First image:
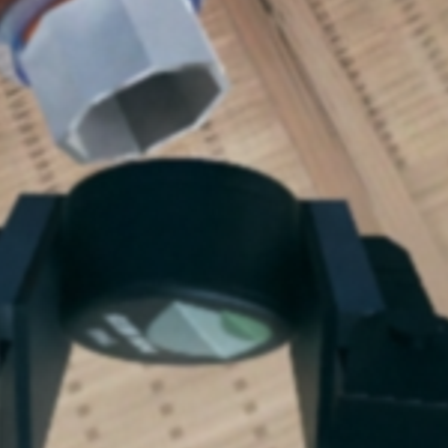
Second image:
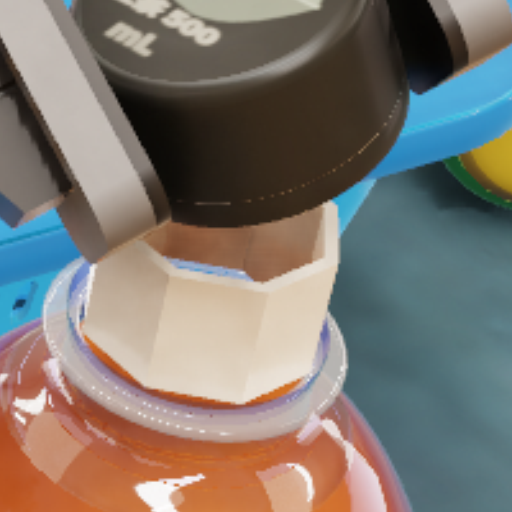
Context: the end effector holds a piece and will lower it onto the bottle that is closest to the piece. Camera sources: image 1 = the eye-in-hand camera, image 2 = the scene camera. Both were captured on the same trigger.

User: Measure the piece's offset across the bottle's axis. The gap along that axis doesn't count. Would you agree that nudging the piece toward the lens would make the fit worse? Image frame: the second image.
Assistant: Yes
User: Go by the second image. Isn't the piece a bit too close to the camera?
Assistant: Yes
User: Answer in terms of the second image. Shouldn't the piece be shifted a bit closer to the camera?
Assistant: No
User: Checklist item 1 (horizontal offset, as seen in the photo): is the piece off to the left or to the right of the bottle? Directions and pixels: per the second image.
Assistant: Right
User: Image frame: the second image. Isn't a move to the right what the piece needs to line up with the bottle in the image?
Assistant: No
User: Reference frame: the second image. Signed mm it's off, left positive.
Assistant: -0.7 mm
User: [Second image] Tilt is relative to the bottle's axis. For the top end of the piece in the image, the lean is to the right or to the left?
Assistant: left
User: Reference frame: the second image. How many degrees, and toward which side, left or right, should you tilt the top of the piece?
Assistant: 22 degrees, right
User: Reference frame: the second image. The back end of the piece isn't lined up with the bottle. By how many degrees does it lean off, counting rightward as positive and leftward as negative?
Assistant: -22°
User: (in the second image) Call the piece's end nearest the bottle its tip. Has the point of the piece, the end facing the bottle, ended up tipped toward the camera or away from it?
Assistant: Away from it
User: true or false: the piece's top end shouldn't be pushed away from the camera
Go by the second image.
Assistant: false
